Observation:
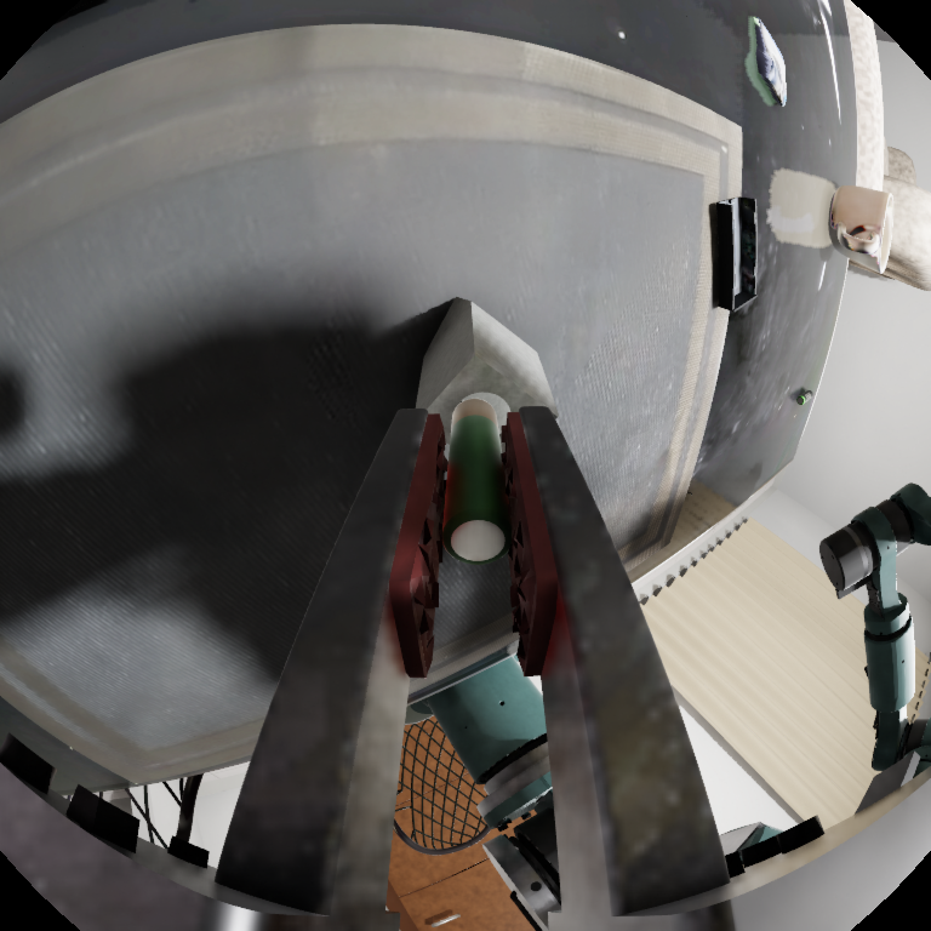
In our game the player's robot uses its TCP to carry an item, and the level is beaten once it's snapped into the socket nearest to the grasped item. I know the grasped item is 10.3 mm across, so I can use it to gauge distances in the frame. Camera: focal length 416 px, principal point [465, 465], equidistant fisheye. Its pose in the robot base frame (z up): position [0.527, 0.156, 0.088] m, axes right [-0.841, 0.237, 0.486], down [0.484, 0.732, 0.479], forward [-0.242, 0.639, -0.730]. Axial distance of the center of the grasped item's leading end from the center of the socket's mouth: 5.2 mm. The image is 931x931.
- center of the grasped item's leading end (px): [474, 416]
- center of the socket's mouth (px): [482, 416]
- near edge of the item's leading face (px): [472, 396]
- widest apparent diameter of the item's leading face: 42 px
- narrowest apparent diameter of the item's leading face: 39 px
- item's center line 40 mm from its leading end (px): [477, 522]
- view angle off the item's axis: 23°
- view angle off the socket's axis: 34°
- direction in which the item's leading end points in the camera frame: [0.01, -0.50, 0.86]
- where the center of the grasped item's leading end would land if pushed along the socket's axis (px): [473, 404]
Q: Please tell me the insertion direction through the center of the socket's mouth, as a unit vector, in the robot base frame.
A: [-0.49, 0.00, -0.87]
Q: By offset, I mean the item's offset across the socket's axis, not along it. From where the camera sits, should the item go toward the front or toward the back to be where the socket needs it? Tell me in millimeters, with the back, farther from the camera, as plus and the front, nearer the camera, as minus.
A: +3.8 mm
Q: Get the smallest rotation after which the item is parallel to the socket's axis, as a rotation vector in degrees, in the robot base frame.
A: [-9, 2, 5]
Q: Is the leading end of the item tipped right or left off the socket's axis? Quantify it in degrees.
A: 0°
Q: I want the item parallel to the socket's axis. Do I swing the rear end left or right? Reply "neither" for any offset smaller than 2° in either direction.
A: neither
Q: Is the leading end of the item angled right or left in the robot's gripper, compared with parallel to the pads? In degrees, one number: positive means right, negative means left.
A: -1
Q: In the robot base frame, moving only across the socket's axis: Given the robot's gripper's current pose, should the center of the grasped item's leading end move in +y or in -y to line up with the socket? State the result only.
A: +y
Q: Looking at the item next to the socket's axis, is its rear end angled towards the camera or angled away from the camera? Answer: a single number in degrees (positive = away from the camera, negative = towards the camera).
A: -11
